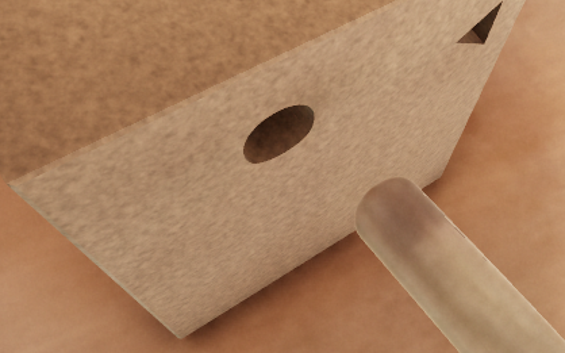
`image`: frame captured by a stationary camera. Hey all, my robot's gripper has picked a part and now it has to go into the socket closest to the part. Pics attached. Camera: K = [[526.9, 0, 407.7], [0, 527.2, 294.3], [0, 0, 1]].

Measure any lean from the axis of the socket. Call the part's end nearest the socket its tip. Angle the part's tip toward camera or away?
toward

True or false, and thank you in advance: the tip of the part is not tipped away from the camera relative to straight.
False

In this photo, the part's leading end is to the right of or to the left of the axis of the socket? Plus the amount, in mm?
6 mm right

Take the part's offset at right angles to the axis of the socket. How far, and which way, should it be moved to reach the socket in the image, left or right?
6 mm left

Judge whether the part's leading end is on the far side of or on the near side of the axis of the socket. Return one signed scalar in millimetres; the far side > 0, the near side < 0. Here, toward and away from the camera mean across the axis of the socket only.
-4

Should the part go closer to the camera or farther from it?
Farther

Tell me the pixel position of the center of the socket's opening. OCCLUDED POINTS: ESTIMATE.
(279, 135)

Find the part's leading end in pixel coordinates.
(375, 196)

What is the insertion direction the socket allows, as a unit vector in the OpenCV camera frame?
[-0.60, -0.79, 0.12]

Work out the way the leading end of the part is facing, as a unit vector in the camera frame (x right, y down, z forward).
[-0.62, -0.72, 0.30]

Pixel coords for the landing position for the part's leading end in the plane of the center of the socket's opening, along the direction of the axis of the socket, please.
(300, 100)

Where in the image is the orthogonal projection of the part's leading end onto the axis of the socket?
(349, 227)
